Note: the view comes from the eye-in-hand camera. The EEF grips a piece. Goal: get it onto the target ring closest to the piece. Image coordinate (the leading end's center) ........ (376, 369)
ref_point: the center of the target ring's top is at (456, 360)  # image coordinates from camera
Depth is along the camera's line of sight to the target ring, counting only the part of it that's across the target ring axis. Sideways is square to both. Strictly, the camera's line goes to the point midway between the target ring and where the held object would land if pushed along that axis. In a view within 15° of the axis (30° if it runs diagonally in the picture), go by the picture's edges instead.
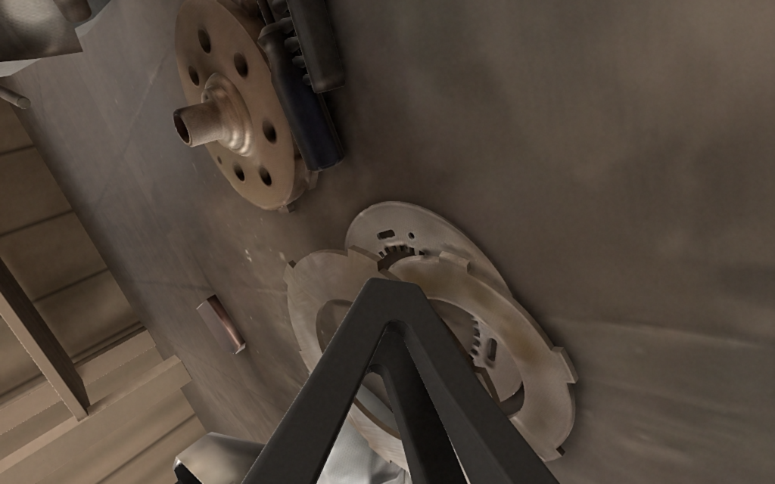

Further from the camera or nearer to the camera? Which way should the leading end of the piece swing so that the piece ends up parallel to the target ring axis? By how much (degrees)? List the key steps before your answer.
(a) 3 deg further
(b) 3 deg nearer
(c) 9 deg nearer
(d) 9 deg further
Leading end at (376, 369)
10 mm back along its center line: (357, 386)
If it were straight, that would be at (356, 387)
The difference has a component of 0.6 px nearer to the camera
At about 1.07 px/mm, that's 0.6 / 1.07 = 0.6 mm
Its back end leans asin(0.6 / 10) = 3° that way, so its leading end points further from the camera
Answer: b
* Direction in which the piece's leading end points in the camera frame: [0.66, -0.42, 0.63]
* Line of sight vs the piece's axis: 63 deg
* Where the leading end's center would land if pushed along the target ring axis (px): (435, 316)
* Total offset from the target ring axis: 21.7 mm
